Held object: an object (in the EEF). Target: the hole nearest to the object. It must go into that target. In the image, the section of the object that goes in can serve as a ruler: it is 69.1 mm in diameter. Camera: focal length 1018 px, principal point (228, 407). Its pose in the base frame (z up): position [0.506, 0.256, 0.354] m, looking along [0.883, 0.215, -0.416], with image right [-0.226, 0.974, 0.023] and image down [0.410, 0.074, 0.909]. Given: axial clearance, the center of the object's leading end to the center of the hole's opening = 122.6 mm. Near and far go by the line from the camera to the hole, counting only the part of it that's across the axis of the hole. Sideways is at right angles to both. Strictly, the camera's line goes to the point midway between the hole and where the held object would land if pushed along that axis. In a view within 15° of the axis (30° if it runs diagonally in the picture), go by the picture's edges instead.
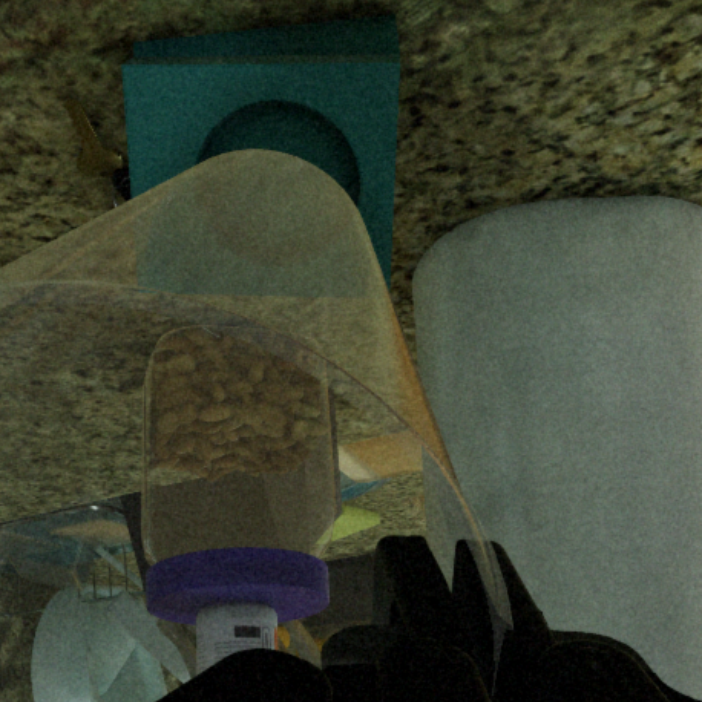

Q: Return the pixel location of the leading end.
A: (259, 256)
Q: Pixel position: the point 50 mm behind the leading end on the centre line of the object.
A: (236, 317)
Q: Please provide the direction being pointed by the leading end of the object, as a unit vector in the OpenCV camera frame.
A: [0.15, -0.45, 0.88]
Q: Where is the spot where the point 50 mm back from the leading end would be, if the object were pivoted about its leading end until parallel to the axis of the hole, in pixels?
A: (235, 318)
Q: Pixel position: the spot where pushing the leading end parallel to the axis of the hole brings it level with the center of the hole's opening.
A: (296, 159)
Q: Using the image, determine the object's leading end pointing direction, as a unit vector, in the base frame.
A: [0.56, 0.30, -0.77]
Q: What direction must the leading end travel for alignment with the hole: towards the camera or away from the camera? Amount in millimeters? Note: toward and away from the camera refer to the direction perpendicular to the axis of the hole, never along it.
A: Away, 13.9 mm
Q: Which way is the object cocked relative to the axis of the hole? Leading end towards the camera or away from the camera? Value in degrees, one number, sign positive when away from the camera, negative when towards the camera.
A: +1
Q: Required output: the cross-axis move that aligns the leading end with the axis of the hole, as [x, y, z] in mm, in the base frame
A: [11.6, -5.9, 6.0]
